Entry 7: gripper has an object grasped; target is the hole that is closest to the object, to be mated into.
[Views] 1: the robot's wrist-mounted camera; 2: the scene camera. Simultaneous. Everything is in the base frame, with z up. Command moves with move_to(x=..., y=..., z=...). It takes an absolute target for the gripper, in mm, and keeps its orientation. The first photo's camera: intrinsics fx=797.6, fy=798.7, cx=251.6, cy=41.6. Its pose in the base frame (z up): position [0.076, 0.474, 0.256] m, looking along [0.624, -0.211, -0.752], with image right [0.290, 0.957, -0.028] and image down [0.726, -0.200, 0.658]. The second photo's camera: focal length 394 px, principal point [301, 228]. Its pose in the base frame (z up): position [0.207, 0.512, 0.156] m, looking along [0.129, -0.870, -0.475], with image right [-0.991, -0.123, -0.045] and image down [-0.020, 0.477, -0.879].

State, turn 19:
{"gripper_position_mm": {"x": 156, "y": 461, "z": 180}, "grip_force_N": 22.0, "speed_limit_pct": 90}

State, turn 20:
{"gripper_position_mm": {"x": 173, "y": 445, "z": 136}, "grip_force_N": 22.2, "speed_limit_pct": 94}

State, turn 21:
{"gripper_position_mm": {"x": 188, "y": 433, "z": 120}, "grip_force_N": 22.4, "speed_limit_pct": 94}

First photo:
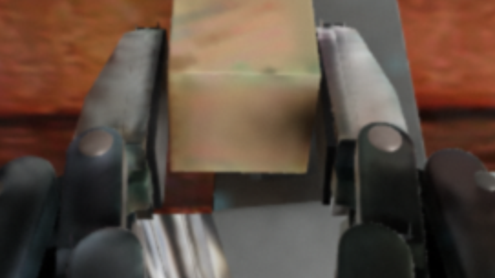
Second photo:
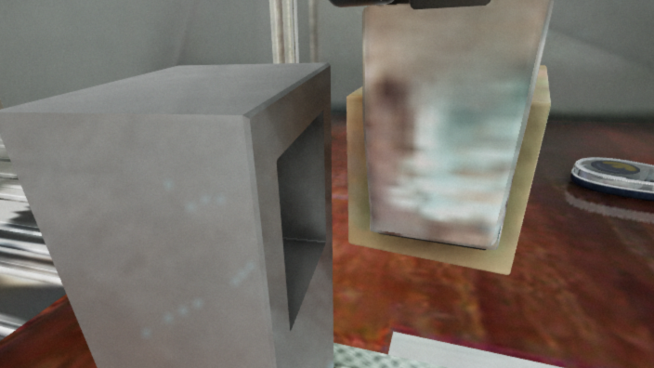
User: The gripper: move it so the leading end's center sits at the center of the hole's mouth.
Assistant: move_to(x=200, y=449, z=113)
